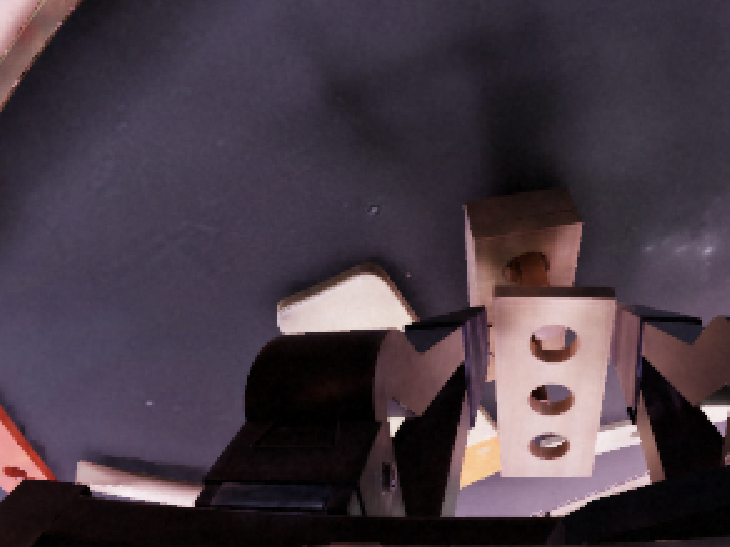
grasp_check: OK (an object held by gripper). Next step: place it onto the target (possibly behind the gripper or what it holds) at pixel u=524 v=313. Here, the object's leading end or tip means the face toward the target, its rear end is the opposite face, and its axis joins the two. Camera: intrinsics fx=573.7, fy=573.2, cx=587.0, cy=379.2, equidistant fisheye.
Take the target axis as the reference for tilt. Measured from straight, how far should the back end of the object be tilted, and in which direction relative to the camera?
18°, away from the camera

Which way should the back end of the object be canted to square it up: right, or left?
It should be canted right.

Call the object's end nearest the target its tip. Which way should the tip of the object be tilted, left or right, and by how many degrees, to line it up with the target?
Left, 11 degrees

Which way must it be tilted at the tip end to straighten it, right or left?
left
